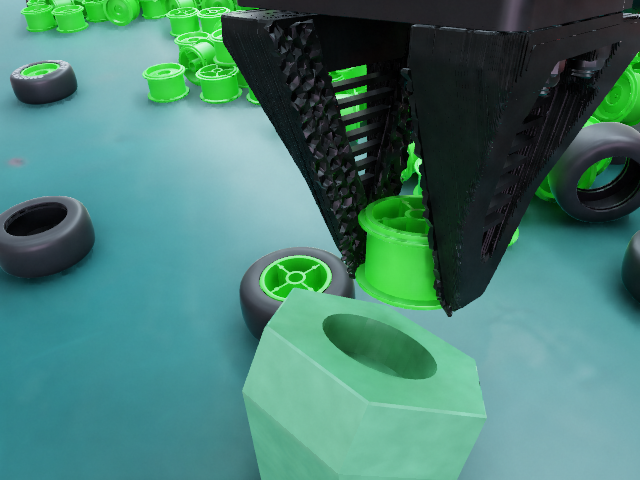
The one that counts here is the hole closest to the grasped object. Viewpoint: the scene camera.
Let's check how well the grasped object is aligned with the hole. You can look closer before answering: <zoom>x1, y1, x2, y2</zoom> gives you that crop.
<zoom>240, 110, 540, 410</zoom>
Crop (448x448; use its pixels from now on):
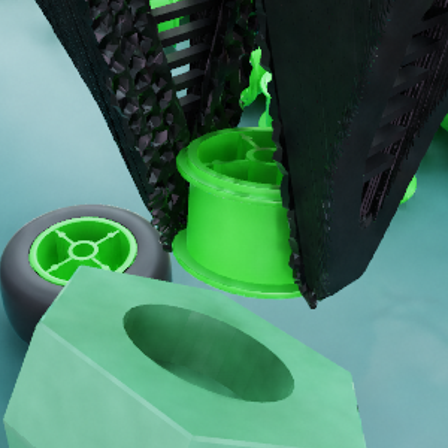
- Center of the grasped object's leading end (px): [260, 259]
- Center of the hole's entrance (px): [208, 349]
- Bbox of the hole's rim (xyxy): [123, 304, 294, 402]
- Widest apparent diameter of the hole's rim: 185 px
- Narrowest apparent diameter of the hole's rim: 70 px
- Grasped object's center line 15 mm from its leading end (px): [266, 188]
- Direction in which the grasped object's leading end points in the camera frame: [-0.02, 0.91, 0.41]
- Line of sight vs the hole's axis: 68 degrees
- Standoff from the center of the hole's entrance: 20 mm
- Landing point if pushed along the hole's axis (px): [223, 346]

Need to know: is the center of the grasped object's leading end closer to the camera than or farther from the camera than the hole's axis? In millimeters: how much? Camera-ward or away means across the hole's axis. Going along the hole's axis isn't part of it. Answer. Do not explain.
4 mm farther

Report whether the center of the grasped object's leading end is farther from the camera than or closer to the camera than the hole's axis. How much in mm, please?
4 mm farther

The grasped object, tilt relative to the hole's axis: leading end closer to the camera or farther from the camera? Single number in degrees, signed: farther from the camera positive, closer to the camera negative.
13

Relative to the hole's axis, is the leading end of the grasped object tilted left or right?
Right

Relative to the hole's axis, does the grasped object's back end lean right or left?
Left
